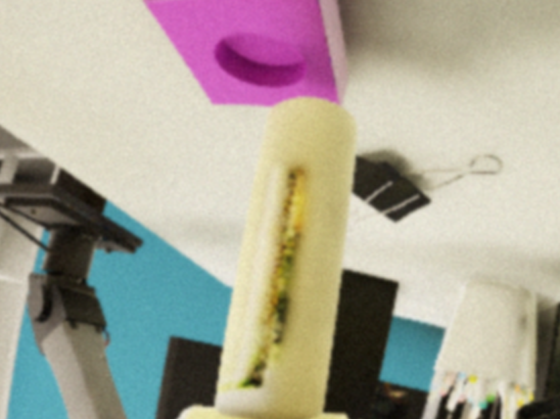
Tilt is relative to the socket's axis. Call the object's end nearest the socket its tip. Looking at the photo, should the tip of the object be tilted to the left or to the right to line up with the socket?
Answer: To the right.
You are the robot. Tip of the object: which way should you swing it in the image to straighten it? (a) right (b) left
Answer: a
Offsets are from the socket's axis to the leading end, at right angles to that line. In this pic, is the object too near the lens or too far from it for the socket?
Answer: Too near
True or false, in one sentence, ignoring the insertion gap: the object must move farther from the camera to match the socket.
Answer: True, it must move farther from the camera.
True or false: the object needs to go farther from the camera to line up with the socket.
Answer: True
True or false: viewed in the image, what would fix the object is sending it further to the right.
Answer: False
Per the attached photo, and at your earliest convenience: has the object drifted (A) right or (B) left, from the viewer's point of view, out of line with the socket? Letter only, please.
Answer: A
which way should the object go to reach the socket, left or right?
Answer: left
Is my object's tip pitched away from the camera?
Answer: Yes.
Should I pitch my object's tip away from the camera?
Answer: No.
